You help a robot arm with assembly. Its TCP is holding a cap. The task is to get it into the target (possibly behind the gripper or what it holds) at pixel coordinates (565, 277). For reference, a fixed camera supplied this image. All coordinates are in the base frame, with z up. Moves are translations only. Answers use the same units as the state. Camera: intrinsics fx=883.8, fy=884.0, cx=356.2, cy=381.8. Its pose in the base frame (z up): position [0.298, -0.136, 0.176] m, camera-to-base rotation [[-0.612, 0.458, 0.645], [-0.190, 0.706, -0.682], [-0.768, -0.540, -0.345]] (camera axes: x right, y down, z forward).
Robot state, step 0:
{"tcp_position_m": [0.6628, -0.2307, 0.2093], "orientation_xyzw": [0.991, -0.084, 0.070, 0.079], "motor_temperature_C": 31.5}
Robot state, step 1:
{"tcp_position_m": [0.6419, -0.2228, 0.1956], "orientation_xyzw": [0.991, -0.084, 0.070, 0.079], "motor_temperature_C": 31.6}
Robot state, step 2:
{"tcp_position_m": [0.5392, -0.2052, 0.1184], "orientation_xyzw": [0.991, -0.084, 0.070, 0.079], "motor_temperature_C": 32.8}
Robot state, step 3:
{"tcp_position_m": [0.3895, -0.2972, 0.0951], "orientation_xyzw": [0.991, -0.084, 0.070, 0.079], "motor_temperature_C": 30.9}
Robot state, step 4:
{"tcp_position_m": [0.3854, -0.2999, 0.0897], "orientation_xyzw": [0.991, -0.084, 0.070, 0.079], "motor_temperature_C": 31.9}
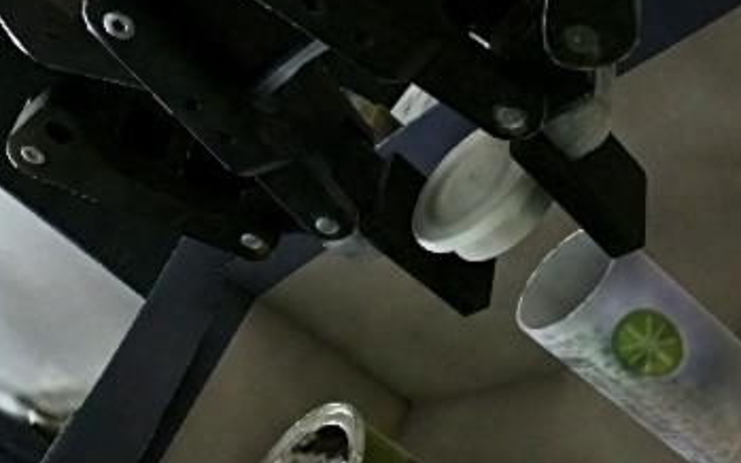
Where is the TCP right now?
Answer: [0.3854, -0.2999, 0.0897]
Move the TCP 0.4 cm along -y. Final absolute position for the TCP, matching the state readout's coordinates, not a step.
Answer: [0.3854, -0.3039, 0.0897]
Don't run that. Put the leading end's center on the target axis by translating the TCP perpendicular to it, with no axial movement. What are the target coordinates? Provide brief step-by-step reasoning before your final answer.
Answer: Now at [0.3854, -0.2999, 0.0897]
Move by [0.0025, 0.0013, 0.0000]
x: 0.3854 + 0.0025 = 0.3879
y: -0.2999 + 0.0013 = -0.2986
z: 0.0897 + 0.0000 = 0.0897
Answer: [0.3879, -0.2986, 0.0897]
